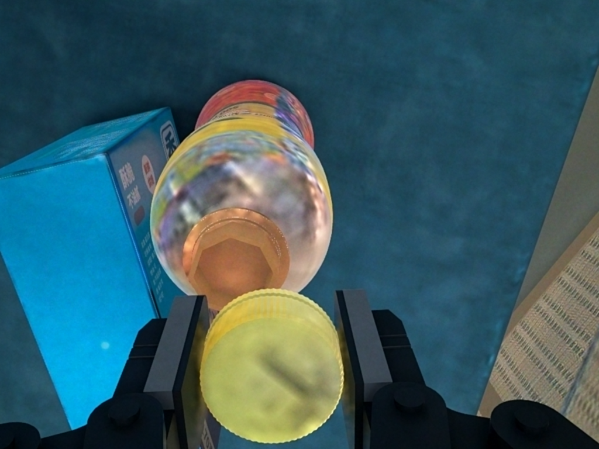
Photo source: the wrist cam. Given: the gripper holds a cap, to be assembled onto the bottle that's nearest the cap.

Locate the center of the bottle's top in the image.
(233, 275)

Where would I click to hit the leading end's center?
(272, 351)

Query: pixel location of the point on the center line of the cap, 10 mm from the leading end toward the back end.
(271, 372)

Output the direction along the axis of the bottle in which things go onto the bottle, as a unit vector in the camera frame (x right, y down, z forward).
[-0.02, -0.30, 0.95]

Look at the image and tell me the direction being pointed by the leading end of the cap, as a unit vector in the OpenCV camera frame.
[-0.02, -0.25, 0.97]

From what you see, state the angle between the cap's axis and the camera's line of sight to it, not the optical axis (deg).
26

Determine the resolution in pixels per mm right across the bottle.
3.6

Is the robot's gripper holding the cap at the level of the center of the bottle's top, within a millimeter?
no

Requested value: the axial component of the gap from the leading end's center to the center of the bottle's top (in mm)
35.4

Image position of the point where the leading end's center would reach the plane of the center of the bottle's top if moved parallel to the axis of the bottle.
(275, 288)

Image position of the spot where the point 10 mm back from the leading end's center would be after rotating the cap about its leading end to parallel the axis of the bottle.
(271, 375)

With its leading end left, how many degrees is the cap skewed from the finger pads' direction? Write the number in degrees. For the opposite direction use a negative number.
-1

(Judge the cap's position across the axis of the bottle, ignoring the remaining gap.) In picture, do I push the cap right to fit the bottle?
No

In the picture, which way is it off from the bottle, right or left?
right

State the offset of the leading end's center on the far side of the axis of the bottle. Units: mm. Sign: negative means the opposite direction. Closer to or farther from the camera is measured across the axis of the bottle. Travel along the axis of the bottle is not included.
2.4
